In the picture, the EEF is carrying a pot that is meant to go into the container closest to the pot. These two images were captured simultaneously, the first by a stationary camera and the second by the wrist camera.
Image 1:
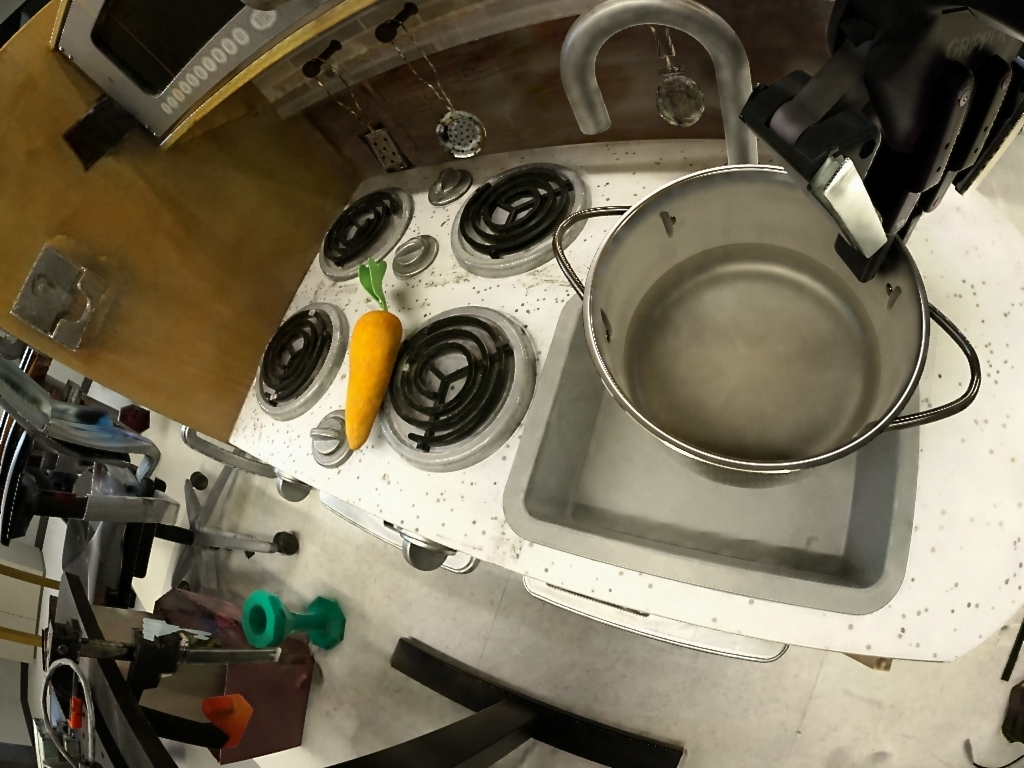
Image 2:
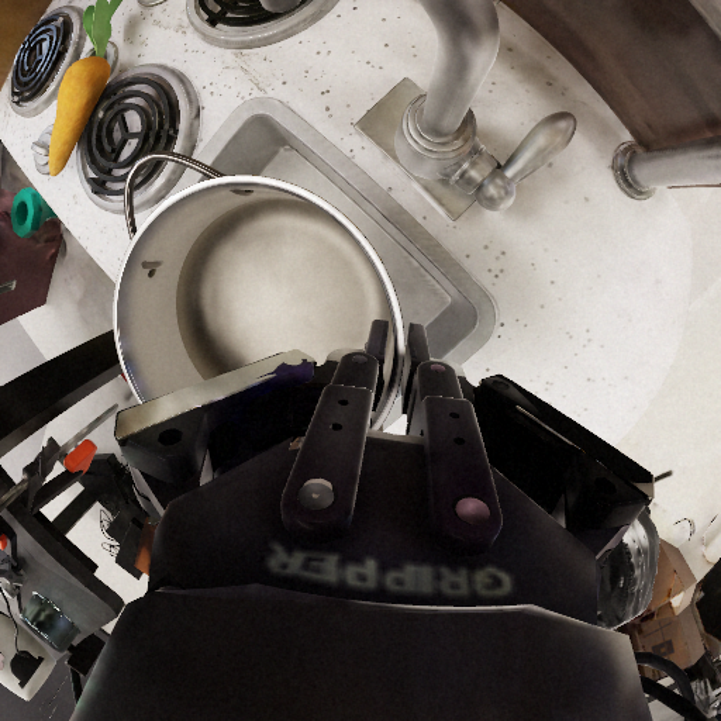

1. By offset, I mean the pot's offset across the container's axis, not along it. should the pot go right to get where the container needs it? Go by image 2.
no

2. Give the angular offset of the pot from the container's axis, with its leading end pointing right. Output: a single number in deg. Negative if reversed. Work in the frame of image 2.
0
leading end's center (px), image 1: [751, 363]
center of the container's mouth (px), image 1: [724, 426]
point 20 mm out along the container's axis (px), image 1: [725, 415]
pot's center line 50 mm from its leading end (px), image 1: [756, 302]
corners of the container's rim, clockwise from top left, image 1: [583, 299], [898, 334], [881, 592], [517, 513]
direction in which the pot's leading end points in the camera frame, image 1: [0.41, 0.41, 0.82]
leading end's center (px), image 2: [283, 310]
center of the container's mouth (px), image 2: [296, 286]
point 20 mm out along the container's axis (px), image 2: [287, 291]
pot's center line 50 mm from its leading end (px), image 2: [246, 336]
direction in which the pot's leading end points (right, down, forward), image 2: [0.12, -0.34, 0.93]
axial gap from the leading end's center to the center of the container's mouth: 70 mm
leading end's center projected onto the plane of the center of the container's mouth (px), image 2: [314, 287]
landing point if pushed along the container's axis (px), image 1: [743, 416]

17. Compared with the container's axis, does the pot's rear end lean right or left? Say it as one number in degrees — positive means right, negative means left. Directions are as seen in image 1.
-1
